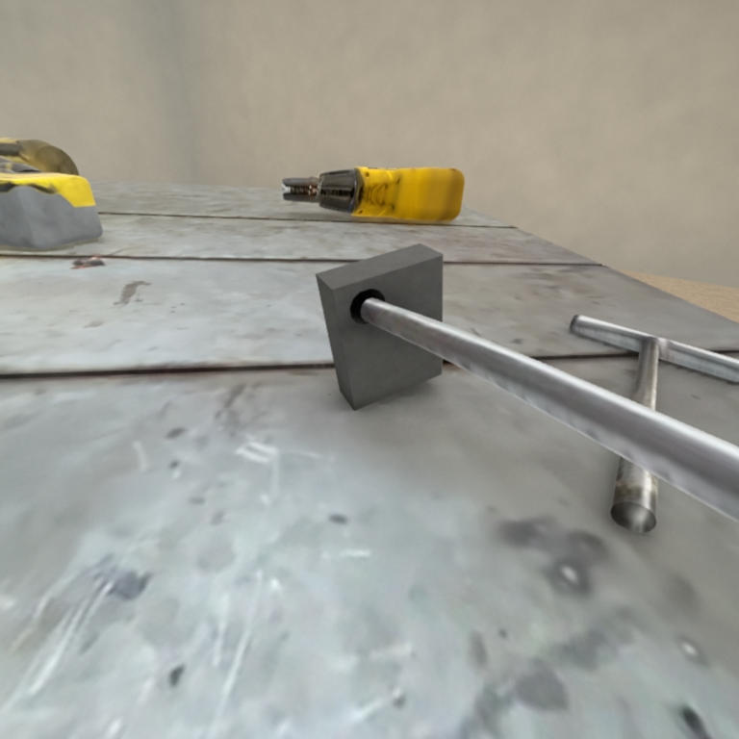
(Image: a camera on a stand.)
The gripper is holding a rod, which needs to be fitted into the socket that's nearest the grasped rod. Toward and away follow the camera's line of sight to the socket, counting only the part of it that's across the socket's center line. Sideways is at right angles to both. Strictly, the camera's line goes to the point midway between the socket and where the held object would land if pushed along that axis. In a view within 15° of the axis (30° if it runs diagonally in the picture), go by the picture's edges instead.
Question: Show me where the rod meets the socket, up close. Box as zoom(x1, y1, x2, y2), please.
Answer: zoom(330, 250, 430, 350)
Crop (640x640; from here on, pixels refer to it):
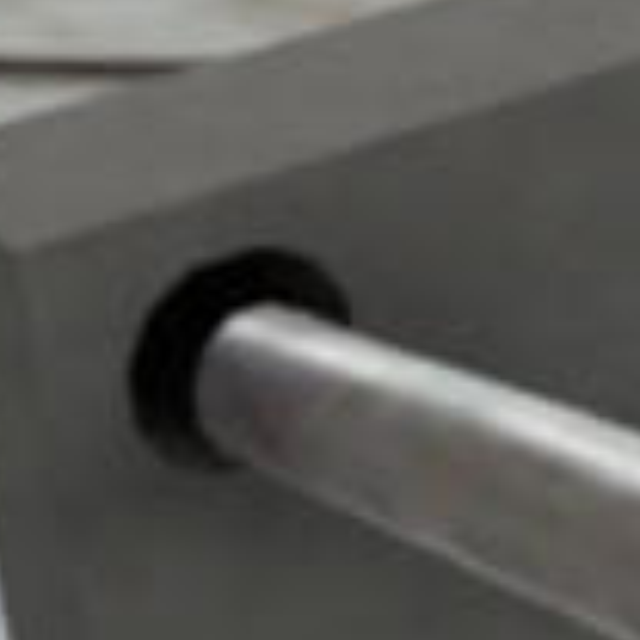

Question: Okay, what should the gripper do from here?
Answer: Swing the rod's back end 6.4° toward the bottom of the picture and 7.8° away from the viewer, pivoting on its leading end. Then slide it straight in.

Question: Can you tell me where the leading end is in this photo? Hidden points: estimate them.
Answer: (263, 382)

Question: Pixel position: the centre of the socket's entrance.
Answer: (242, 362)

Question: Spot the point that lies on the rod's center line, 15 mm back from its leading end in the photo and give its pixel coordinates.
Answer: (378, 443)

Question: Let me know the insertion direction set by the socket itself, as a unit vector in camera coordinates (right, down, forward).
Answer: [-0.44, -0.50, 0.74]

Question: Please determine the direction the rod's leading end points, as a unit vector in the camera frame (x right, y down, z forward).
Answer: [-0.42, -0.35, 0.83]

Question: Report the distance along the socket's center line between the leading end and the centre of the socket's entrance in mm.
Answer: 1.6 mm

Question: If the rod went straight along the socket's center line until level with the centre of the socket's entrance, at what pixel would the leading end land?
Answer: (251, 373)

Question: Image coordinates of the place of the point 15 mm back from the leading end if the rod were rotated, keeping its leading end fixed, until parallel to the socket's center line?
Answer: (382, 485)
